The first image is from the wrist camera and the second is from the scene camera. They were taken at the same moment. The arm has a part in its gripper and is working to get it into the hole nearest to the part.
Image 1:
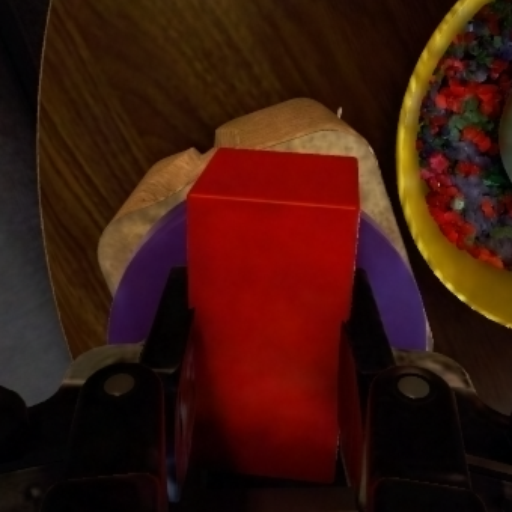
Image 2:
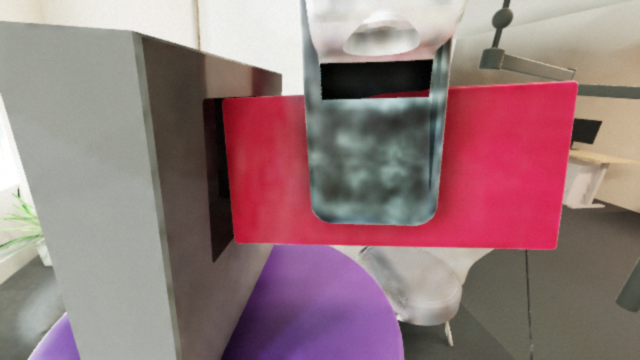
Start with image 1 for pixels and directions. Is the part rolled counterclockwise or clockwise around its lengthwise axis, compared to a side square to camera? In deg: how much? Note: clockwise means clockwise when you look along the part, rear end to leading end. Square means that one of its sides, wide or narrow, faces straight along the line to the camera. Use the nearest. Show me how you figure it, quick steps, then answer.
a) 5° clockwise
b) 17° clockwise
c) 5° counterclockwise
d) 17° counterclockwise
Across its leading end, its midline runs from [204, 421] to [335, 436]
Square to the camera, that would run from [203, 425] to [335, 432]
So it's rolled about 5° clockwise
So: a
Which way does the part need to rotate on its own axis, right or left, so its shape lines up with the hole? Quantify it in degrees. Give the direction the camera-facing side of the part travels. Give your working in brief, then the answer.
Across its leading end, its midline runs from [204, 421] to [335, 436]
Matched to the hole, that would run from [203, 428] to [335, 429]
So it's rolled about 8° left
So: Right, 8°
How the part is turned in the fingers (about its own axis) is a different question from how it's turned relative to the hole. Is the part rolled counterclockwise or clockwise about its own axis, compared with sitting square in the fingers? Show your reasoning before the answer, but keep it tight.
Across its leading end, its midline runs from [204, 421] to [335, 436]
Square in the fingers, that would run from [203, 426] to [335, 431]
So it's rolled about 6° clockwise
So: Clockwise
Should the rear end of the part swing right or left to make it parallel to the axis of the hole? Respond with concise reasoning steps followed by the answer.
Leading end at [269, 429]
50 mm back along its center line: [279, 218]
If it were straight, that would be at [271, 208]
The difference has a component of 8.1 px right
At about 5.14 px/mm, that's 8.1 / 5.14 = 1.6 mm
Its rear end leans asin(1.6 / 50) = 2° that way, so its leading end points left
So: Left
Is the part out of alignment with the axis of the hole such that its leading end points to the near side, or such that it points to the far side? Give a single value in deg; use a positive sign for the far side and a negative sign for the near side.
7
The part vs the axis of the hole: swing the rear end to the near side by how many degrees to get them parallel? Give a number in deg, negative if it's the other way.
-7
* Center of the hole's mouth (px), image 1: [278, 438]
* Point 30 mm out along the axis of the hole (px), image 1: [280, 312]
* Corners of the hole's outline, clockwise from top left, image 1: [208, 400], [341, 398], [364, 486], [199, 489]
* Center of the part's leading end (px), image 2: [254, 165]
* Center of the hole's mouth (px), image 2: [241, 166]
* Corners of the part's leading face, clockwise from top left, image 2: [219, 97], [269, 110], [275, 205], [233, 244]
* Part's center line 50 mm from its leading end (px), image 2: [471, 162]
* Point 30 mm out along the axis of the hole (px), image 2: [367, 179]
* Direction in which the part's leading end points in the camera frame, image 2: [-0.99, 0.01, 0.13]
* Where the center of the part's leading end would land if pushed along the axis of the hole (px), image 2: [244, 164]
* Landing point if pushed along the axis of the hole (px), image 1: [269, 438]
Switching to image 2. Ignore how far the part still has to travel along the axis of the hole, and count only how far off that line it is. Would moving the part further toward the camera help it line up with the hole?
Yes
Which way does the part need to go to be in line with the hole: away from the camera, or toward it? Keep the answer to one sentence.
It needs to go toward the camera.
